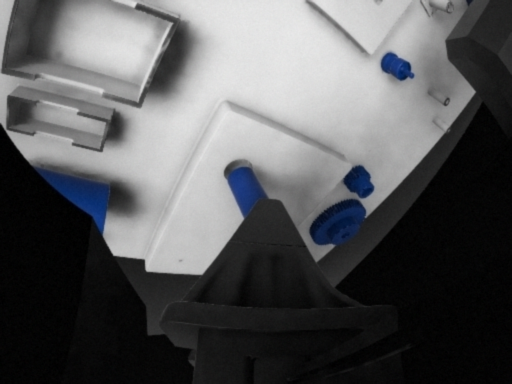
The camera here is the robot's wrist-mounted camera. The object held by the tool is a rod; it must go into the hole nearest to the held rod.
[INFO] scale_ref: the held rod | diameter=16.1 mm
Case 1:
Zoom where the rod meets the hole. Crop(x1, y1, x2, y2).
crop(180, 110, 280, 210)
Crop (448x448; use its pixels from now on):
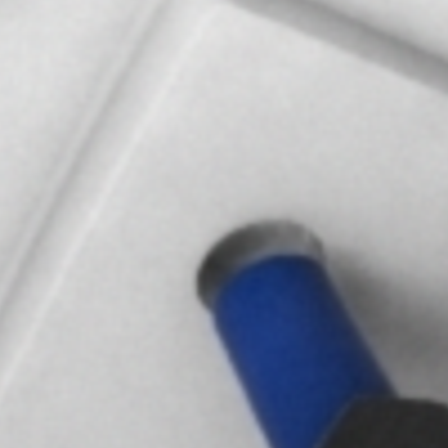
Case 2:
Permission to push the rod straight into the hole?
No. Tilt the rod's tail end 4° to the left, pivoting on its leading end. Shift the rod 2.8 mm toward the viewer. Then push it straight in.
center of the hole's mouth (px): (262, 274)
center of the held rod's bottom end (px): (272, 301)
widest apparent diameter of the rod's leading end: 126 px
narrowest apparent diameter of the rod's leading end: 88 px
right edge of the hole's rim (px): (324, 249)
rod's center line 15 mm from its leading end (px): (314, 382)
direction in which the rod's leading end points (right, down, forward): [-0.37, -0.68, 0.64]
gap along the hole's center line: 2.3 mm
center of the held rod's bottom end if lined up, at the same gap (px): (267, 286)
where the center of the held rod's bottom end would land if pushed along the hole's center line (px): (267, 289)
